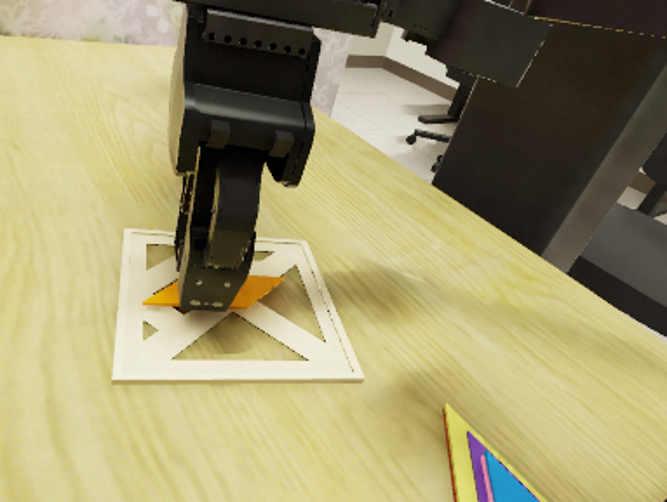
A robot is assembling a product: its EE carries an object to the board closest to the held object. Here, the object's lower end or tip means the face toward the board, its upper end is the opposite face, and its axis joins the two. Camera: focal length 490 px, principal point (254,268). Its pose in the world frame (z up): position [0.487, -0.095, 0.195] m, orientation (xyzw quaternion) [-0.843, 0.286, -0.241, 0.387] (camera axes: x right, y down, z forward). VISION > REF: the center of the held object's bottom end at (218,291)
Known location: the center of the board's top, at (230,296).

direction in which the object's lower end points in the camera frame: [-0.19, 0.78, 0.59]
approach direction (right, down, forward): [-0.19, 0.79, 0.58]
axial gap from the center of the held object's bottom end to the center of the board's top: 3.0 mm
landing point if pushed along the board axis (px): (217,295)
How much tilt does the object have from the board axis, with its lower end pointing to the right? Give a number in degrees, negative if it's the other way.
0
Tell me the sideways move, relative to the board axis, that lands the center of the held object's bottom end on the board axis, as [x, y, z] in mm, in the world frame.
[5.8, -5.0, 0.0]
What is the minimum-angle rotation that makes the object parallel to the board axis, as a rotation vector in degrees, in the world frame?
[-1, 0, 0]
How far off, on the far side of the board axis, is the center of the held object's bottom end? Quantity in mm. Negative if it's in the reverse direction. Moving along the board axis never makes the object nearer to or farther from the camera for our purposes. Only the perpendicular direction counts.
-0.9
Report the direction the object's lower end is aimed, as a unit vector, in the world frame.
[0.00, 0.01, -1.00]
